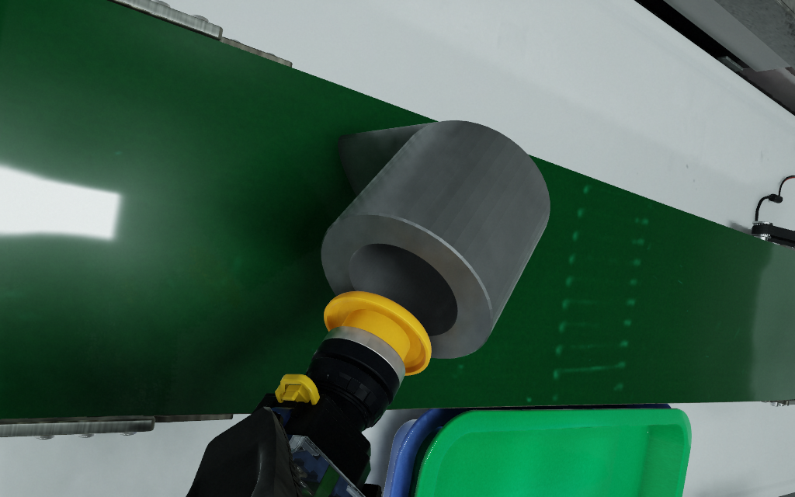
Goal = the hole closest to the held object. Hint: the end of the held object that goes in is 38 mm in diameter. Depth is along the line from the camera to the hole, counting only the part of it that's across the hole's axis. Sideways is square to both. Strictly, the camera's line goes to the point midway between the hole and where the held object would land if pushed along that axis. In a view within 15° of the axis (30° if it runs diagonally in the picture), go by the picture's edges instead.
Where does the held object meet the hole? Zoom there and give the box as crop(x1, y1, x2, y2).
crop(200, 127, 570, 497)
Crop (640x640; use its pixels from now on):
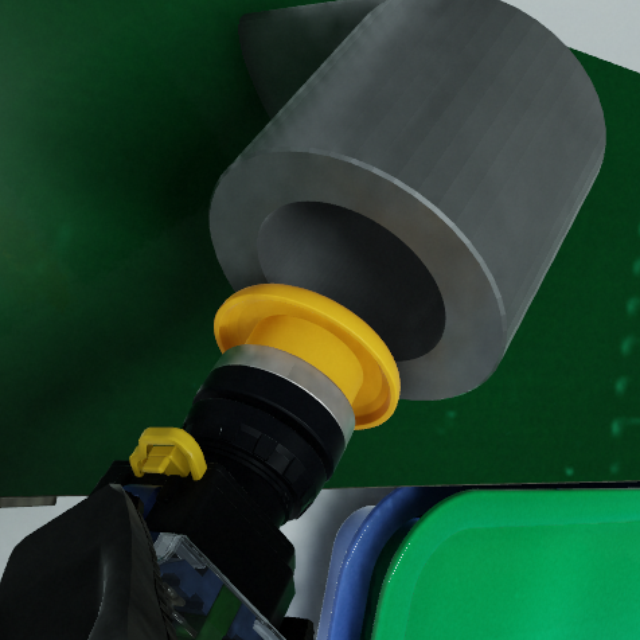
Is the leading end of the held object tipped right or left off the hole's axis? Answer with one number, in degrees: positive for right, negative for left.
-5
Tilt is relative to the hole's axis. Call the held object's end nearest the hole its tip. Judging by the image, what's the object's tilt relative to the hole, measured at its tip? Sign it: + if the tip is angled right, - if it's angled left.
-5°
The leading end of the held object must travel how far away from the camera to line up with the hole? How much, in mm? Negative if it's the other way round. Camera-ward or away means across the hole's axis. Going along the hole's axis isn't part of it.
-15.3
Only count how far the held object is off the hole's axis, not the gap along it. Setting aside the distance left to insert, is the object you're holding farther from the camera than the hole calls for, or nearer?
Farther
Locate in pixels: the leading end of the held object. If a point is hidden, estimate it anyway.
(314, 342)
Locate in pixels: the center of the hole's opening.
(348, 285)
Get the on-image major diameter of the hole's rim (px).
212
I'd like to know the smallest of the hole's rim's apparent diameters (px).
126
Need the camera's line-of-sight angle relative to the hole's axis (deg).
54
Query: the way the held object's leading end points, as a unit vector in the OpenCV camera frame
[0.39, -0.67, 0.63]
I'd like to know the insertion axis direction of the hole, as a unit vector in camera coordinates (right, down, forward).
[0.47, -0.62, 0.63]
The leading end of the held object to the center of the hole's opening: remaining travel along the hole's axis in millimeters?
4.6 mm
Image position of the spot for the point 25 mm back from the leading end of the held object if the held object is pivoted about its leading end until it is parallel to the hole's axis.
(245, 442)
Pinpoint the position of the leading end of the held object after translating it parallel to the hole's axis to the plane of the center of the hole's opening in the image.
(325, 326)
